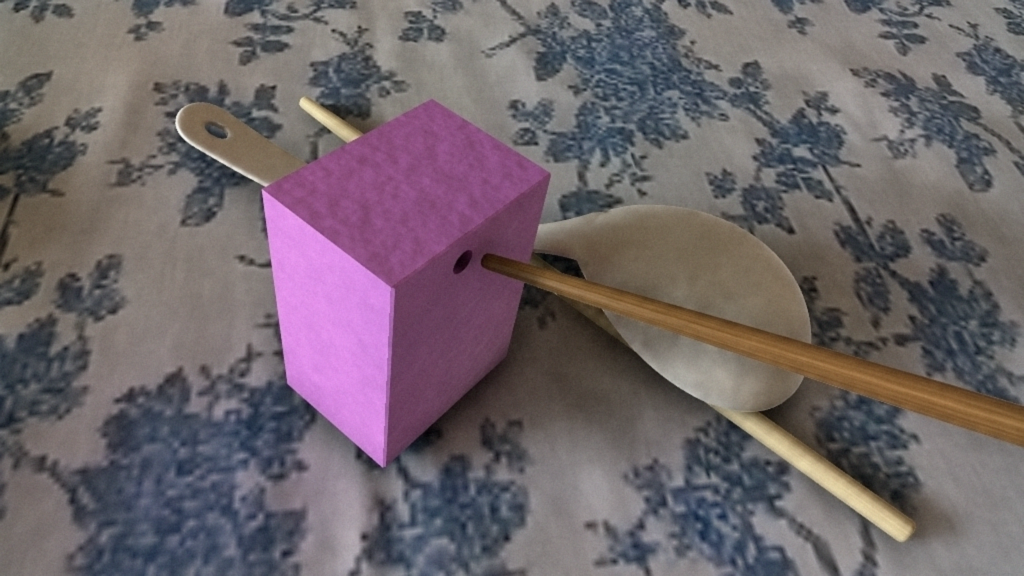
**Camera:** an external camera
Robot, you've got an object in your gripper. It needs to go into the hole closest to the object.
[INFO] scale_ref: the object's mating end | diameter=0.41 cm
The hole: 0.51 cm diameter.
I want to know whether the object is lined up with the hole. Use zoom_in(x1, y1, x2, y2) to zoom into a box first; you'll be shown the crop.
zoom_in(420, 180, 630, 390)
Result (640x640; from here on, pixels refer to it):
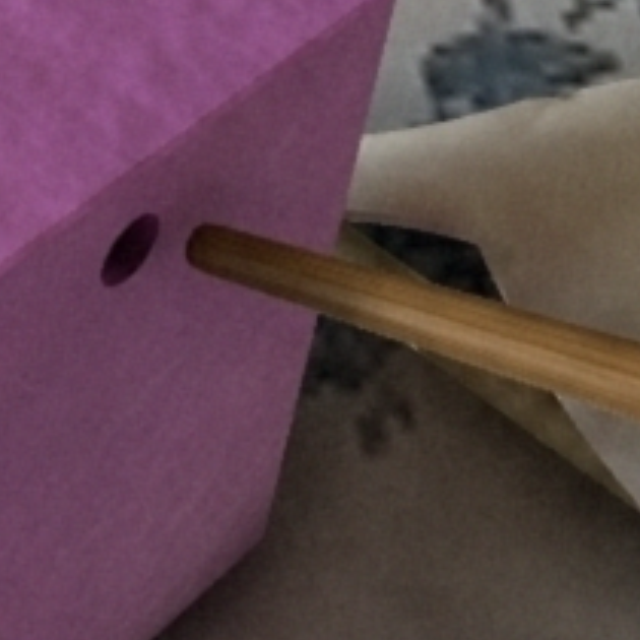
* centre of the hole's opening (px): (130, 250)
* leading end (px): (193, 243)
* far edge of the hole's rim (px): (144, 260)
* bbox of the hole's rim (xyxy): [100, 212, 159, 287]
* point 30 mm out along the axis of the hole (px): (546, 547)
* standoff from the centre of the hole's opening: 1.5 mm
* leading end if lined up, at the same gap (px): (149, 263)
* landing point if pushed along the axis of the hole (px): (174, 230)
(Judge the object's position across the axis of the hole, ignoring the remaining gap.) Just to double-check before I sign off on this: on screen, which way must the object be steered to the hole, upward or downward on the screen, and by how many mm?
Downward, 2.5 mm
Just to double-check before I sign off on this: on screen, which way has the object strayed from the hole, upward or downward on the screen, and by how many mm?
Upward, 2.5 mm
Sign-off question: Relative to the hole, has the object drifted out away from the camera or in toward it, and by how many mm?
Out away from the camera, 3.7 mm
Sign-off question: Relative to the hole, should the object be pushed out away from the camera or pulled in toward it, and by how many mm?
In toward the camera, 3.7 mm
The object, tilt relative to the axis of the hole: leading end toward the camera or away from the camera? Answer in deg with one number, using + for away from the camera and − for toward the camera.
-1
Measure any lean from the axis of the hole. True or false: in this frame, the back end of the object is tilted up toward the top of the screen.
True
